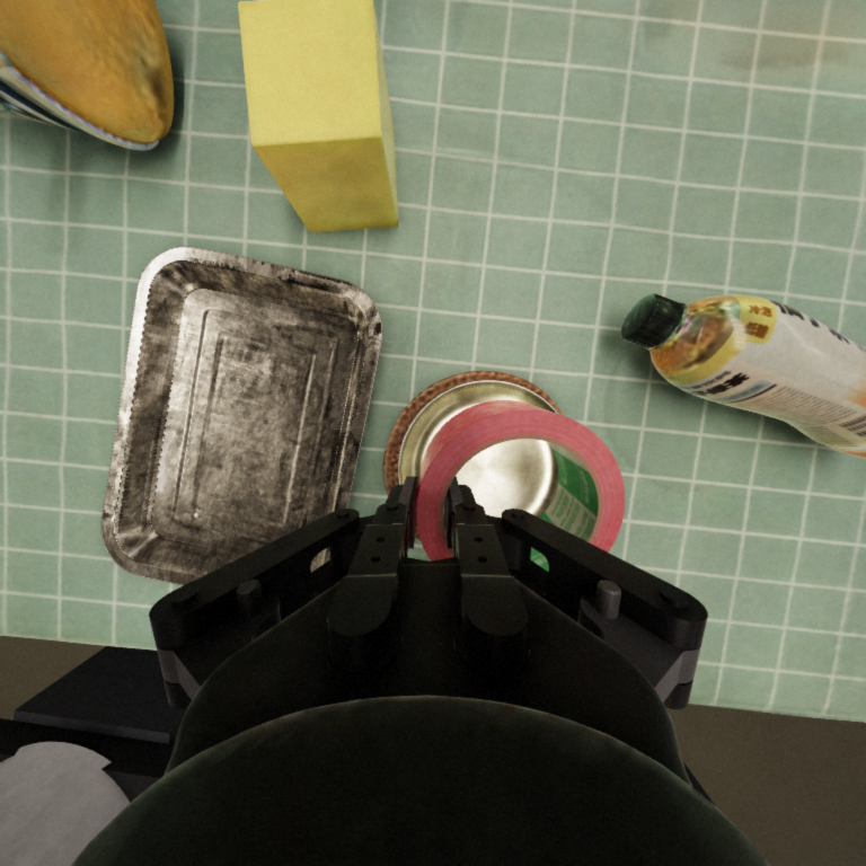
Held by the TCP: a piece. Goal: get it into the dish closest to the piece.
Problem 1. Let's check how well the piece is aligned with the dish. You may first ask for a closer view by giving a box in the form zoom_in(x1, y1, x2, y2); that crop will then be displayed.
zoom_in(300, 320, 650, 670)
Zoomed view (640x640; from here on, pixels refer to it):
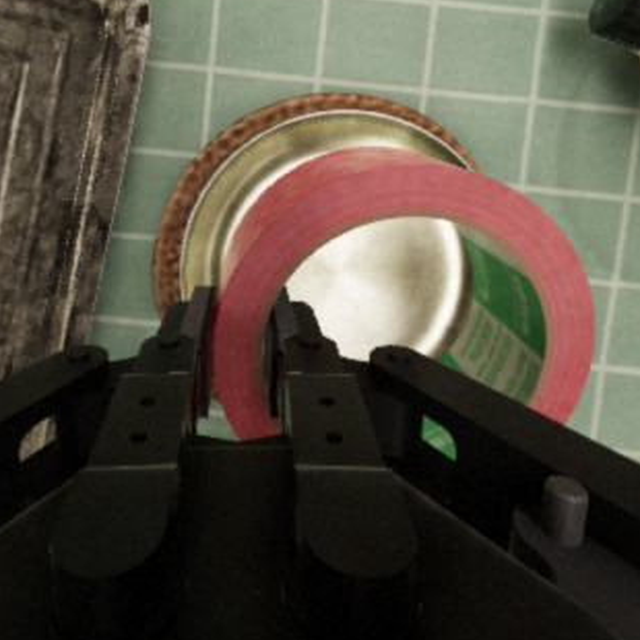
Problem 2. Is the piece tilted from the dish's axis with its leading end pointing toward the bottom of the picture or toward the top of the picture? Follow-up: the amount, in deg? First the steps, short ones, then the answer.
Leading end at (364, 292)
30 mm back along its center line: (389, 332)
If it were straight, that would be at (389, 316)
The difference has a component of 17.1 px toward the bottom of the picture
At about 3.4 px/mm, that's 17.1 / 3.4 = 5.0 mm
Its rear end leans asin(5.0 / 30) = 10° that way, so its leading end points toward the top of the picture
=> 10 deg up
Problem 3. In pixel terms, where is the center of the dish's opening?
(344, 276)
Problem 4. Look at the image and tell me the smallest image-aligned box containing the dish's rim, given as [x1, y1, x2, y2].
[185, 115, 504, 431]
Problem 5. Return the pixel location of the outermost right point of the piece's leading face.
(511, 292)
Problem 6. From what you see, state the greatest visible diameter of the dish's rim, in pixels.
319
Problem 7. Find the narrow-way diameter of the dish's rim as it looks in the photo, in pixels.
313
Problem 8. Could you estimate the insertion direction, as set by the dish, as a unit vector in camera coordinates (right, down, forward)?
[0.01, -0.06, 1.00]
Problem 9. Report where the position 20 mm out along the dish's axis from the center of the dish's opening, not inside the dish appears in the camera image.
(355, 287)
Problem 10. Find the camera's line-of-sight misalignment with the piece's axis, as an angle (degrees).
26
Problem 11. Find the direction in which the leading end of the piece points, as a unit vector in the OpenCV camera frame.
[0.00, -0.22, 0.97]
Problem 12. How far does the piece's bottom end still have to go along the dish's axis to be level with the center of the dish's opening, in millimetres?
Unclear from this far: probably 25 to 47 mm. A closer look would help.
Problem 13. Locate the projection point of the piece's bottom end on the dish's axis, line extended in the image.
(363, 296)
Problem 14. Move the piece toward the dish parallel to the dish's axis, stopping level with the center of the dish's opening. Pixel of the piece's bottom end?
(345, 273)
